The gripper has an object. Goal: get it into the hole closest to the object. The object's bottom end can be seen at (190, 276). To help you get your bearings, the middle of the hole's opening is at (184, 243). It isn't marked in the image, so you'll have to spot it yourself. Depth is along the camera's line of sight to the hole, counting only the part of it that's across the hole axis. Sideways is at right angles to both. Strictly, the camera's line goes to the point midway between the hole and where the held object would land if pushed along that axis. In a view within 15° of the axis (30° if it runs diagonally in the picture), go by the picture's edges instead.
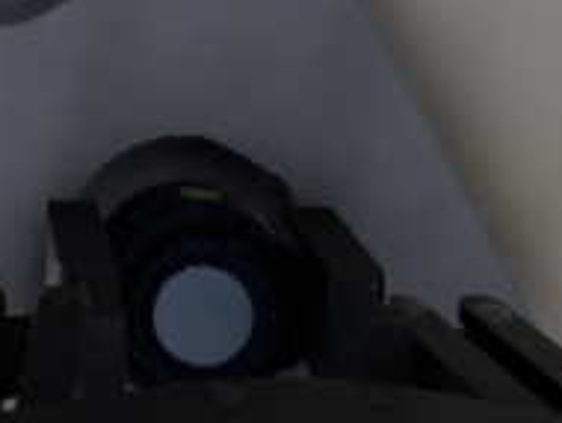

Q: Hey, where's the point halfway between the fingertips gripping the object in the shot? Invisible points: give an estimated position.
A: (193, 270)

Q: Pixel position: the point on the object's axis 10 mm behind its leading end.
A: (206, 309)

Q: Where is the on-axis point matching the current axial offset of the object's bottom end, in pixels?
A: (189, 255)

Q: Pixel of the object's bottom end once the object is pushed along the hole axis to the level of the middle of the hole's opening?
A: (185, 264)

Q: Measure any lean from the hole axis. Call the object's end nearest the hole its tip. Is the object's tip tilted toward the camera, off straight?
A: No.

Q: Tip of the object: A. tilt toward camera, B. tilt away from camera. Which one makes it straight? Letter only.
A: A

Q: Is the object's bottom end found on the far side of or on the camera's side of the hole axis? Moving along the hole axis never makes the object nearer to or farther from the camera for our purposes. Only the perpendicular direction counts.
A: far side
